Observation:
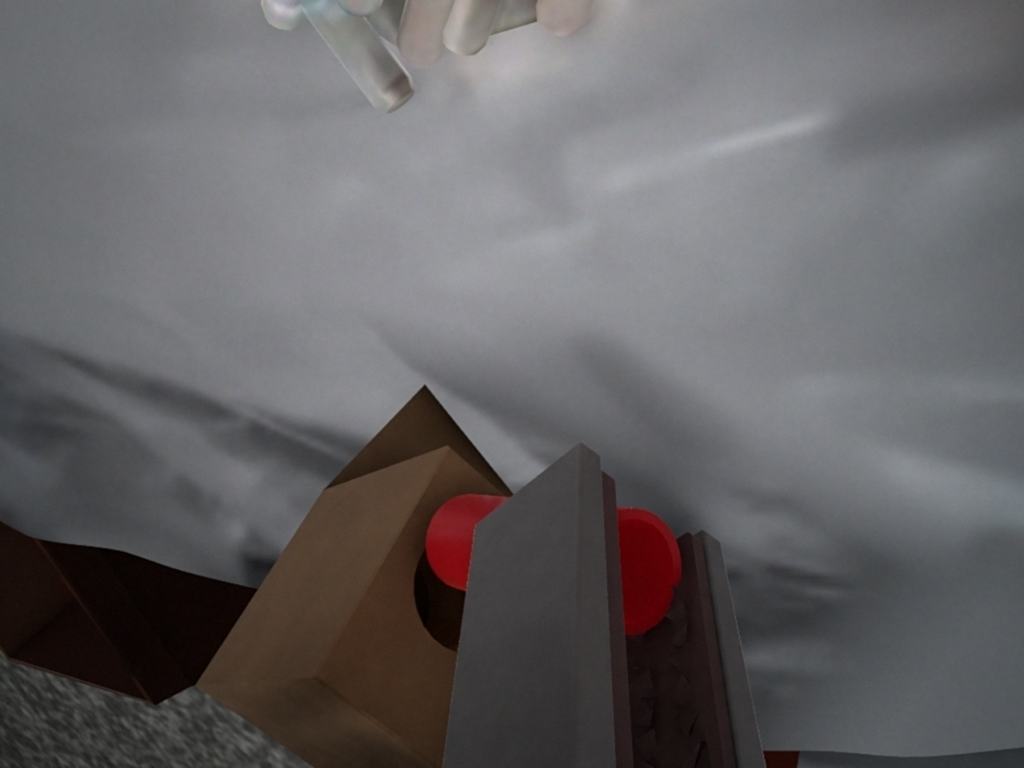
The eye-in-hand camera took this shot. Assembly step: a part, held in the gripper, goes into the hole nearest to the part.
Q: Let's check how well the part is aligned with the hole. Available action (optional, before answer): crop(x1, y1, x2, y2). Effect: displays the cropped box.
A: crop(280, 318, 730, 768)
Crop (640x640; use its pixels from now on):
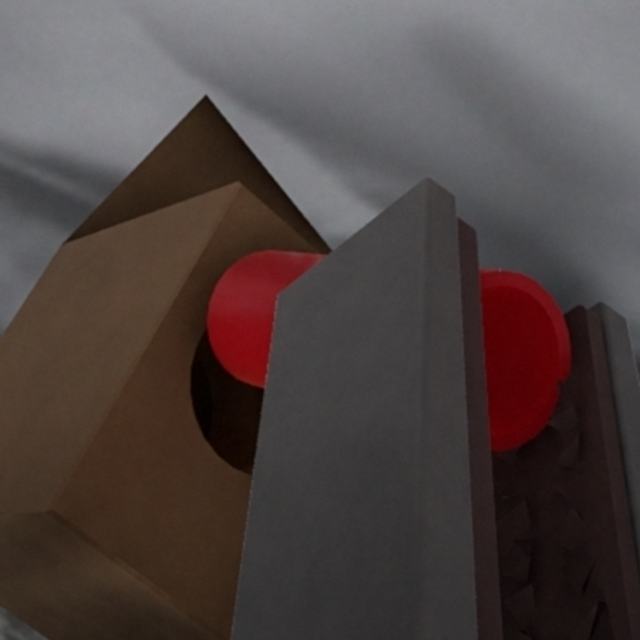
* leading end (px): (264, 317)
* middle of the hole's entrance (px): (264, 386)
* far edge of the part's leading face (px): (322, 308)
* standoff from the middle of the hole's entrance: 4.6 mm
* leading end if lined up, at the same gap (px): (288, 382)
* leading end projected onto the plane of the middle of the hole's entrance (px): (241, 322)
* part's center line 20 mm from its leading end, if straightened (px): (376, 291)
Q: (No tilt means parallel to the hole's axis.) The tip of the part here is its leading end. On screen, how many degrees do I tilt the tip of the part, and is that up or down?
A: 11°, down
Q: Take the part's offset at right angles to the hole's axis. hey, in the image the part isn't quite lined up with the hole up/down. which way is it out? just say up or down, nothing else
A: up
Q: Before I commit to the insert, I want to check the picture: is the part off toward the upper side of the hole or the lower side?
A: It's off toward the upper side in the picture.
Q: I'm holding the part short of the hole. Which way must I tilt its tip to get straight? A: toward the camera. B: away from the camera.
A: A
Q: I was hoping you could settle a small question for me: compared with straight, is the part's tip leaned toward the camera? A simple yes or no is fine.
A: No
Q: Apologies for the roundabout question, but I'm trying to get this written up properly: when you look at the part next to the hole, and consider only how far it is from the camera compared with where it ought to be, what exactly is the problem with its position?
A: It's too close to the camera
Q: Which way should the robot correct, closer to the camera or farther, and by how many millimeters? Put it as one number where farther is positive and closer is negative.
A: +1.6 mm
